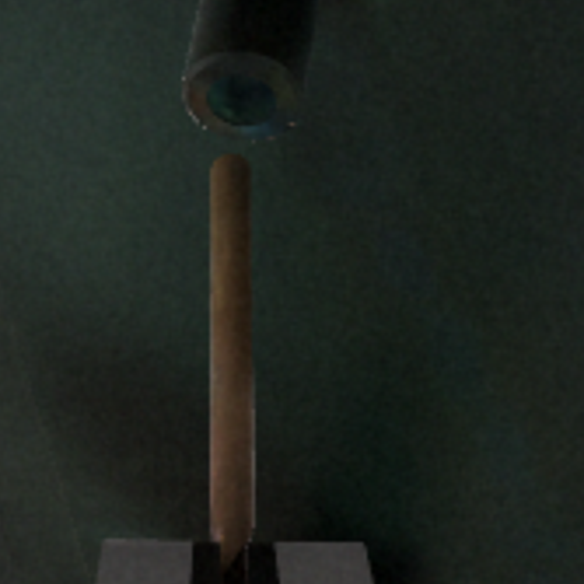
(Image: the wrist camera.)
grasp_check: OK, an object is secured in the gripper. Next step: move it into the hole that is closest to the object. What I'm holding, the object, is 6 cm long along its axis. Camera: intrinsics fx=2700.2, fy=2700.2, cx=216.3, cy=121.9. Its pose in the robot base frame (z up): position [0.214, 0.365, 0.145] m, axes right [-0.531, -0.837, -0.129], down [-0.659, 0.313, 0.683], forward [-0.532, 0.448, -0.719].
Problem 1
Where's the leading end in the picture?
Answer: (231, 165)
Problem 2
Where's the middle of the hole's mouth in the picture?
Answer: (241, 101)
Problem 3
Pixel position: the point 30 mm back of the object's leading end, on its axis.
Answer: (232, 563)
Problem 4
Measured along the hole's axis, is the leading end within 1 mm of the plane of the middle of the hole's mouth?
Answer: no
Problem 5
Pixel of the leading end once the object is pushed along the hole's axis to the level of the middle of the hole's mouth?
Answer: (243, 99)
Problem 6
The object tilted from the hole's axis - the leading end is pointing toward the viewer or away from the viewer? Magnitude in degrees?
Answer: toward, 2°
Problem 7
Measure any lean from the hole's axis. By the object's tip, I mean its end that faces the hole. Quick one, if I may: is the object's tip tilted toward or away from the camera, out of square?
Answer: Toward
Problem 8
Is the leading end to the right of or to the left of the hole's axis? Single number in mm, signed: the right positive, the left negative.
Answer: 0.1
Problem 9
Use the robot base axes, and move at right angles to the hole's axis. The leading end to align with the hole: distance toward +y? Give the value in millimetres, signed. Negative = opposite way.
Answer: 0.1
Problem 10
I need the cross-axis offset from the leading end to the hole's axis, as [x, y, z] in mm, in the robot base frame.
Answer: [-0.1, 0.1, 0.0]
